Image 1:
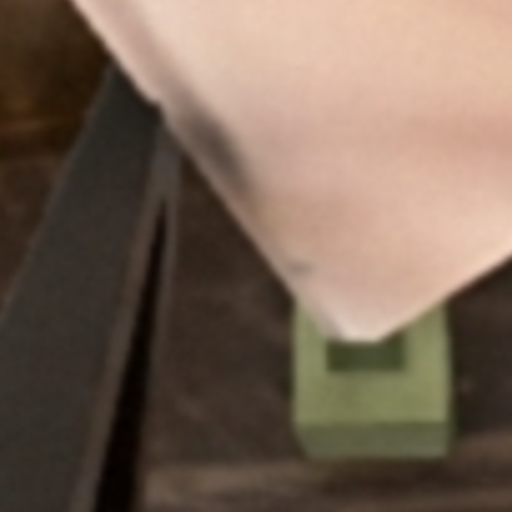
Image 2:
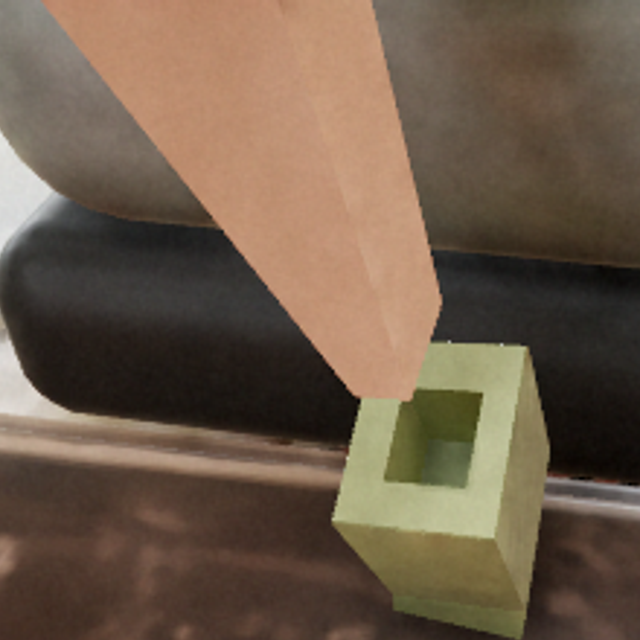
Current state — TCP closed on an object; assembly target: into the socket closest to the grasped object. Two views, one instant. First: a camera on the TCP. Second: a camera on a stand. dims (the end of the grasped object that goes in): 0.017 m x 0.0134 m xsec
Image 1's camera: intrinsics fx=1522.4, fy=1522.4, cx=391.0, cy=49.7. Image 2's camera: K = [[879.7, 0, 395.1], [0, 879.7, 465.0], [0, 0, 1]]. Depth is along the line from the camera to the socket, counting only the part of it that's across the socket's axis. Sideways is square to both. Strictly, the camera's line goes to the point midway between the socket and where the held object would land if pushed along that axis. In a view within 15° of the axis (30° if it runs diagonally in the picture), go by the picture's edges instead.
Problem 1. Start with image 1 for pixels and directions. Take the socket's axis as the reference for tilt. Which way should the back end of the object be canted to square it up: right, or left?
It should be canted left.
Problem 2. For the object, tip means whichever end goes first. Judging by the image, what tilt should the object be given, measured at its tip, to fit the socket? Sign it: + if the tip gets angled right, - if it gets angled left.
4.7°
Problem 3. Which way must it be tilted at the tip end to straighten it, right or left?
right
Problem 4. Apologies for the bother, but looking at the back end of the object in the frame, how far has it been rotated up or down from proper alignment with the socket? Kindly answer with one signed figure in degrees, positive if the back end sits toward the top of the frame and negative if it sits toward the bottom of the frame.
-5.1°
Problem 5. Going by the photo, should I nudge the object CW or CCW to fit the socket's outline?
Nudge it 3.2° CCW.
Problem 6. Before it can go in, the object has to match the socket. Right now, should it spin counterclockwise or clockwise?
counterclockwise
